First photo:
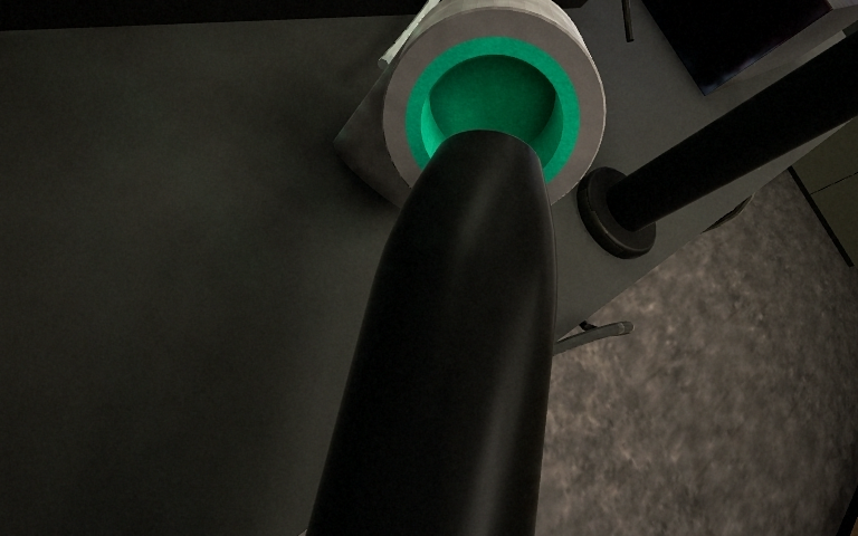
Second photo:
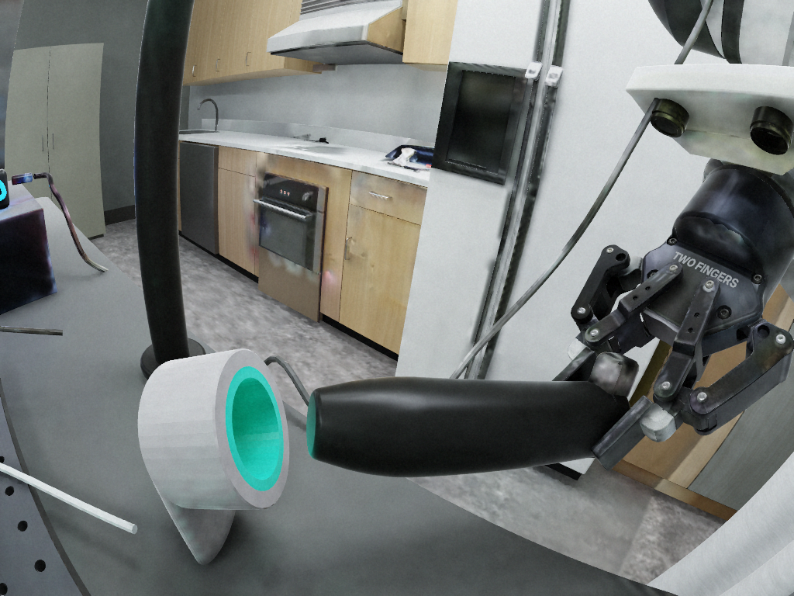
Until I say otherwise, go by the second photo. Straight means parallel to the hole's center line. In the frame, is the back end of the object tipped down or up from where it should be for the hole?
down
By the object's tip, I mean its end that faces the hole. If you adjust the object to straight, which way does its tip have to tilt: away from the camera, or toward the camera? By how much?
Away from the camera, 27 degrees
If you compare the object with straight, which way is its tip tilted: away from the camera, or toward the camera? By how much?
Toward the camera, 27 degrees
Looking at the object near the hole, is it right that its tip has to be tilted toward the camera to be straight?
No
